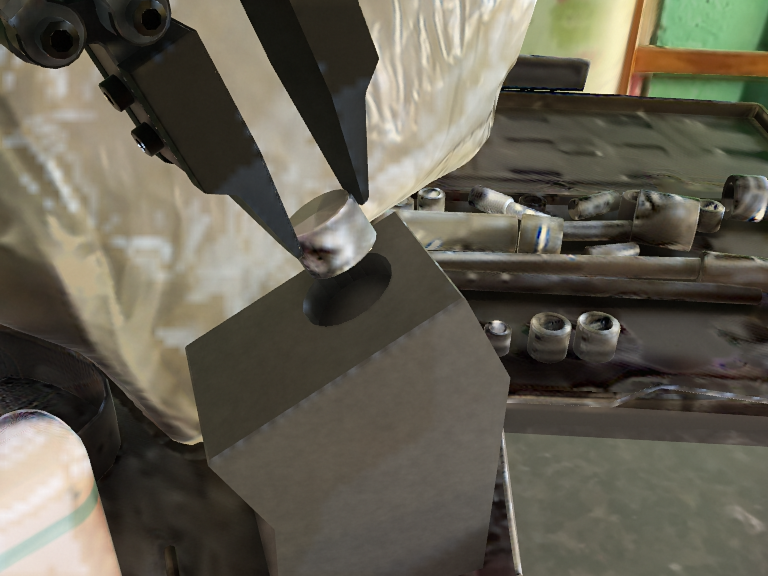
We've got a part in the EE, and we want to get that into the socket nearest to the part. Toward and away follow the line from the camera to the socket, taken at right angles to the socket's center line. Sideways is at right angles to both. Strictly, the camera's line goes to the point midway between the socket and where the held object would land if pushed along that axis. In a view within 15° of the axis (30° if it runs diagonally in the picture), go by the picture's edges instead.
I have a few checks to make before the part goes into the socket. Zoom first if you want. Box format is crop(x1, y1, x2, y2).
crop(260, 150, 450, 340)
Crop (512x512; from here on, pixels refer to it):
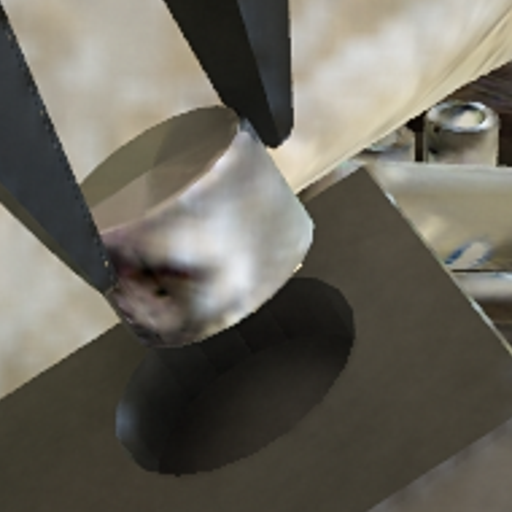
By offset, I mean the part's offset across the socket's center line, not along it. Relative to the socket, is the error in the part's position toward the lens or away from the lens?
Away from the lens
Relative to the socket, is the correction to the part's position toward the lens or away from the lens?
Toward the lens
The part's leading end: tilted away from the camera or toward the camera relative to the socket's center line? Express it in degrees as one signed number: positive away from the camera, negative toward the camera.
-8
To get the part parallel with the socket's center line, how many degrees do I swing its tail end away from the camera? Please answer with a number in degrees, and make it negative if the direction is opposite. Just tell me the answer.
-8
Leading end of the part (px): (223, 281)
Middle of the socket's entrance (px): (233, 372)
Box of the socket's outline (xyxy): [115, 277, 354, 474]
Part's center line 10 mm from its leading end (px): (162, 189)
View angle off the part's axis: 66°
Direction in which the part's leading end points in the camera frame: [0.48, 0.74, 0.47]
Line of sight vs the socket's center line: 56°
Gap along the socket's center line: 5.0 mm
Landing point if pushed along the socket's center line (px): (251, 321)
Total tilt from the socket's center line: 8°
